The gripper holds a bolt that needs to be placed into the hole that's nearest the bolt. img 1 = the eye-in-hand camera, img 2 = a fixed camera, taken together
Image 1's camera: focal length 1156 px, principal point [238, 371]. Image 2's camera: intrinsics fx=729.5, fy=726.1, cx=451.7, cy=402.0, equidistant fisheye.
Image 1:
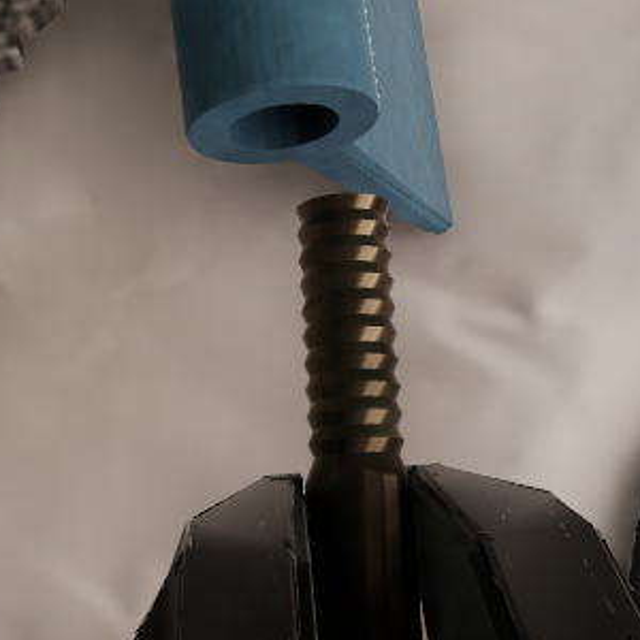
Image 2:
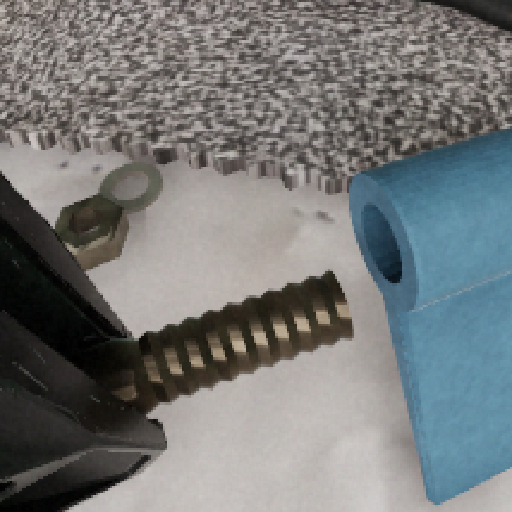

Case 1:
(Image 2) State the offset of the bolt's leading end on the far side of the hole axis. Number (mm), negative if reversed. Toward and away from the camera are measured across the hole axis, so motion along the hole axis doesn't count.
-1
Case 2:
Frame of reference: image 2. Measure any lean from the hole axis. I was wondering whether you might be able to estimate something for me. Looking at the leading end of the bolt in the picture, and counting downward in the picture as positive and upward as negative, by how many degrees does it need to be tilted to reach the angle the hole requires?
-4°
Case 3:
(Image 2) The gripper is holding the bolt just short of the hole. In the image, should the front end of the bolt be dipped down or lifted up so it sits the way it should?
up
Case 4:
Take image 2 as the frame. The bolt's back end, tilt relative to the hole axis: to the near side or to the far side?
far side
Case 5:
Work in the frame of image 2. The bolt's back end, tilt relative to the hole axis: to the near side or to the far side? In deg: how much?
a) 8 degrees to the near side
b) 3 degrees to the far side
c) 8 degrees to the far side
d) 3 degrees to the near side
b
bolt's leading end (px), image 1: [341, 208]
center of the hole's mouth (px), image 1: [283, 127]
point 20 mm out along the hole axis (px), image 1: [312, 345]
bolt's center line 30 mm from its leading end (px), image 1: [362, 546]
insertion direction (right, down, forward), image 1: [-0.12, -0.98, 0.19]
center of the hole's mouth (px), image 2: [381, 243]
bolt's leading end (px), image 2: [339, 305]
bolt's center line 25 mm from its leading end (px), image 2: [126, 379]
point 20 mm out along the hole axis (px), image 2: [218, 307]
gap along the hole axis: 7 mm
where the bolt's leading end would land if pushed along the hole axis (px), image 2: [397, 282]
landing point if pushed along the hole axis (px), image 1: [330, 130]
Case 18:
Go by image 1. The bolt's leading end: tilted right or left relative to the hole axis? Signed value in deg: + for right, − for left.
4
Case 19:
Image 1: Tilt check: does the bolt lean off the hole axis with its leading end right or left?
right
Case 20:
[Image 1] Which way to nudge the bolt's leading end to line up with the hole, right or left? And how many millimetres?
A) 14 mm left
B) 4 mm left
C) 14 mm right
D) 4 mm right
B
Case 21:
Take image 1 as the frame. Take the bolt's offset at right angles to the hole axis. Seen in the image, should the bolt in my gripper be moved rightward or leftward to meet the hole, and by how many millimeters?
Leftward, 4 mm
